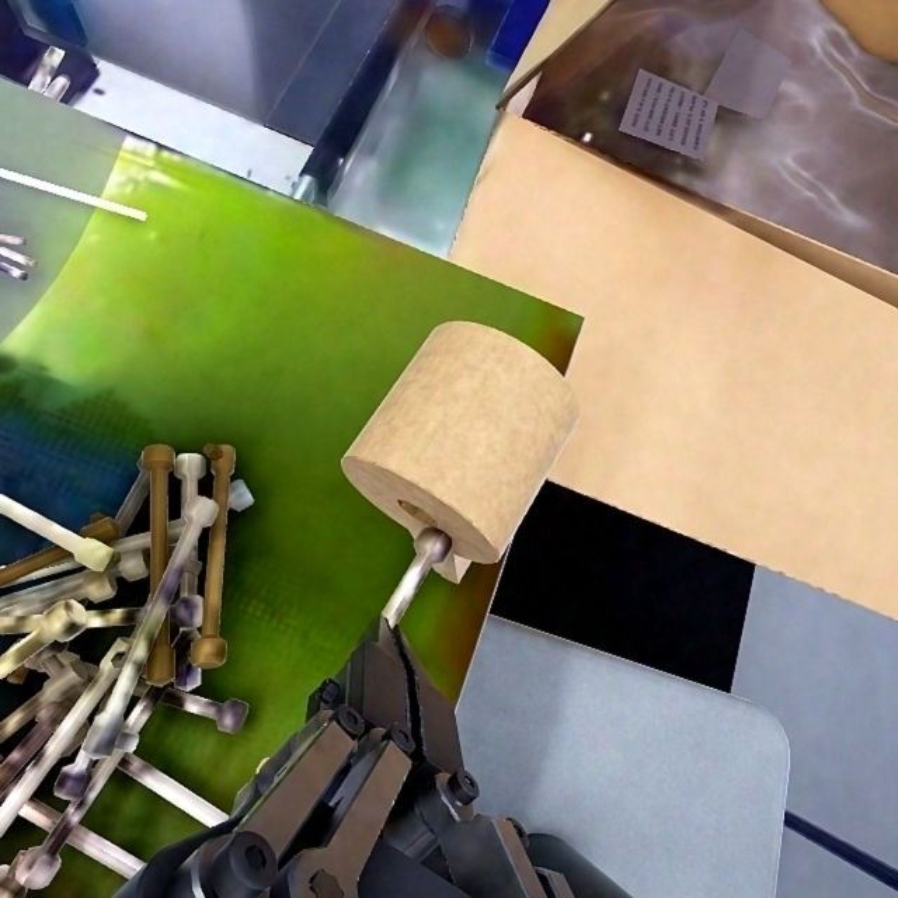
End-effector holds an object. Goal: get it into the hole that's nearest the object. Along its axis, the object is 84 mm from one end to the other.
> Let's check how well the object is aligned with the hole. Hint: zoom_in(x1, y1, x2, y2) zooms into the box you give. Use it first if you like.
zoom_in(340, 460, 520, 640)
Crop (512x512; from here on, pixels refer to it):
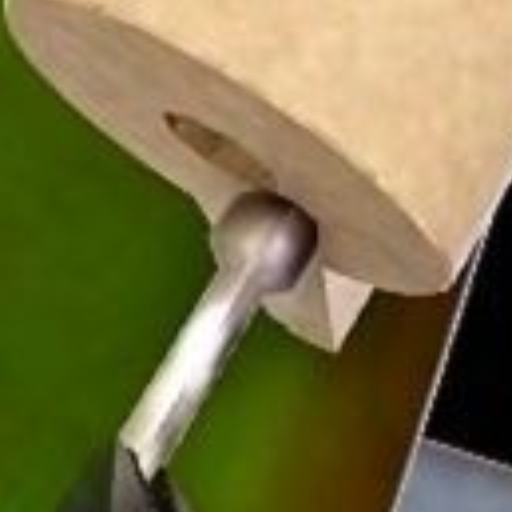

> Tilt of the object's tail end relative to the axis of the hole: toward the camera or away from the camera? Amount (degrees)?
toward, 4.0°

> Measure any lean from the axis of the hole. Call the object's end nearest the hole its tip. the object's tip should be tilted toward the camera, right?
yes

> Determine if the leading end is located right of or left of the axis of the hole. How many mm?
right, 9.0 mm

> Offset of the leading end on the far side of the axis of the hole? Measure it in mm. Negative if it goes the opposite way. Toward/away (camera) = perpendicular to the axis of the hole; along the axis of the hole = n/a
3.6

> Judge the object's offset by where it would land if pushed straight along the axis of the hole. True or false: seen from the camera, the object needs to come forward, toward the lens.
True
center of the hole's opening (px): (221, 152)
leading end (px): (284, 210)
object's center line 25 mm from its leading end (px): (163, 414)
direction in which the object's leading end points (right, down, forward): [0.49, -0.78, 0.40]

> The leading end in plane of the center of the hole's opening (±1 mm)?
yes
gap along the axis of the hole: 0.8 mm
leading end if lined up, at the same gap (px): (217, 158)
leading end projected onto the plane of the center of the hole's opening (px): (288, 204)
